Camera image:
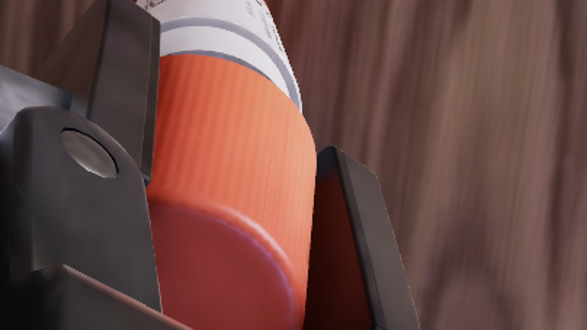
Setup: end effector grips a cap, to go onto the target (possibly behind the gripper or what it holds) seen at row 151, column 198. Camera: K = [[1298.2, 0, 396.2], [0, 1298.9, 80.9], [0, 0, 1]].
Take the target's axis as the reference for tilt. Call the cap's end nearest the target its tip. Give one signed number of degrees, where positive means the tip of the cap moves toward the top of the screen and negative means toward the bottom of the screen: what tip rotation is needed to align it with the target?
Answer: -20.6

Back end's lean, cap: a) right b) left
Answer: b
